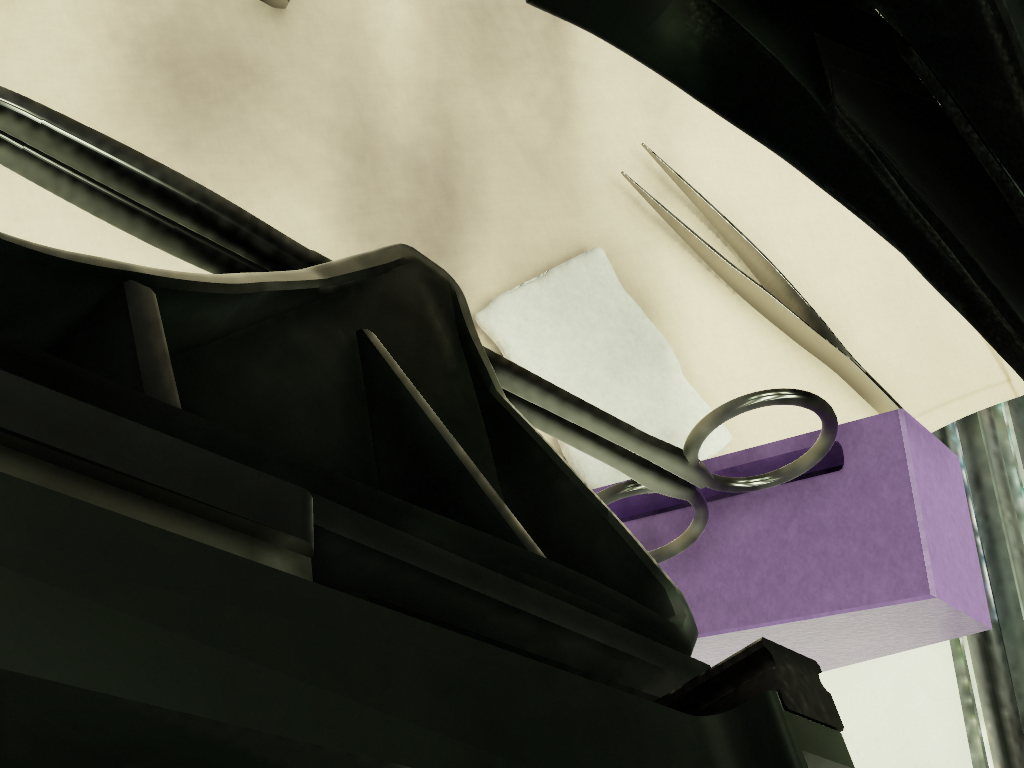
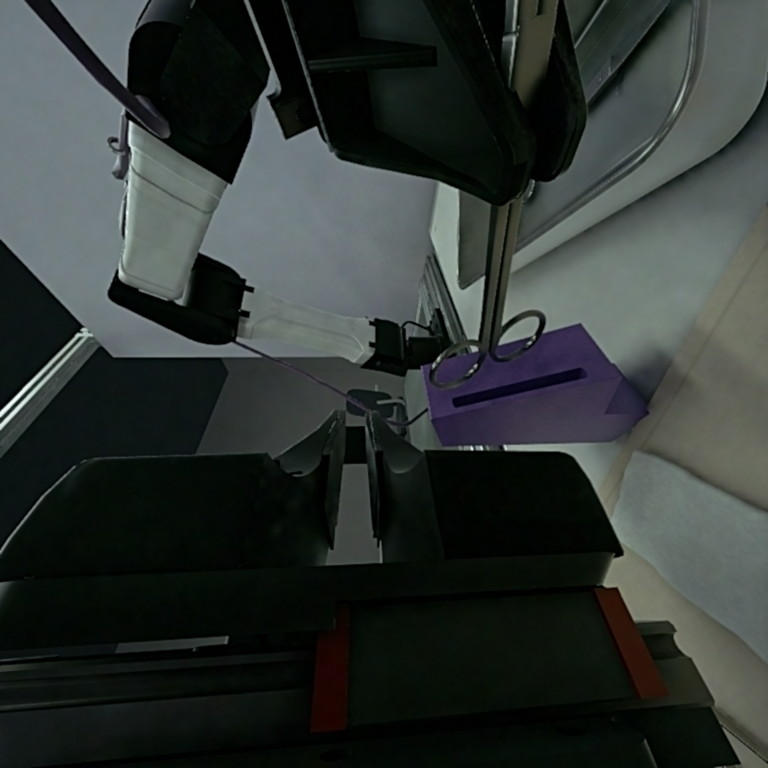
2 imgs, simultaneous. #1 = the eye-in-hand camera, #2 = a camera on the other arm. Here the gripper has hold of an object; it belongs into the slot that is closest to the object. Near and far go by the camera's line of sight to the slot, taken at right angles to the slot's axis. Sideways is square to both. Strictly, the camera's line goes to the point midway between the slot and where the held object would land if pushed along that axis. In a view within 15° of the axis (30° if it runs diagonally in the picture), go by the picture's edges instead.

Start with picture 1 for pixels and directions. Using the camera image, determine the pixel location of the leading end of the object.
[741, 509]
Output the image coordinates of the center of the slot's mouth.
[703, 488]
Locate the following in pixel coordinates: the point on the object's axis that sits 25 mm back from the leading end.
[664, 469]
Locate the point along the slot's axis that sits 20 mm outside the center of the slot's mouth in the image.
[655, 462]
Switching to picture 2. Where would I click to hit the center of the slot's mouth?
[515, 388]
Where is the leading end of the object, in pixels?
[485, 371]
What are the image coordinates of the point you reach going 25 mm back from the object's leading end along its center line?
[489, 336]
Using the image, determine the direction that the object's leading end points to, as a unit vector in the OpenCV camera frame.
[0.22, 0.54, 0.81]
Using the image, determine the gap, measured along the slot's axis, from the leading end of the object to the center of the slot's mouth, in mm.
7.5
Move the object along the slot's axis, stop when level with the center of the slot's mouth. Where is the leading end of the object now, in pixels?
[486, 380]
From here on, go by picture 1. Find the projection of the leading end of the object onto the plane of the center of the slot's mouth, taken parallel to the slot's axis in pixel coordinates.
[758, 518]
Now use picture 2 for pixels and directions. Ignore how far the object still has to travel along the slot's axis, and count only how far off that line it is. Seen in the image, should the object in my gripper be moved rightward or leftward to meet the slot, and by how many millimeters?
Rightward, 13.4 mm
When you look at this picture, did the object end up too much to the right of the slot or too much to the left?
left
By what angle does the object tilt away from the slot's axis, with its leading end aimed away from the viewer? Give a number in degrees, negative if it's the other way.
+3
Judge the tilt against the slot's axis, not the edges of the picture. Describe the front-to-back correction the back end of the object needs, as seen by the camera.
Leaning away from the camera
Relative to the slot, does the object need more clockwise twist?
Yes.
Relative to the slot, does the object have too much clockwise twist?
No.
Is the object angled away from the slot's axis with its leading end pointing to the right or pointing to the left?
left
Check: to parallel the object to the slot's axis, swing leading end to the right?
yes
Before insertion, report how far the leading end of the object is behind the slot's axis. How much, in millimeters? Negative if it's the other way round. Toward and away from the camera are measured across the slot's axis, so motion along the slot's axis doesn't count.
+5.8
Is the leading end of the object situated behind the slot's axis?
yes
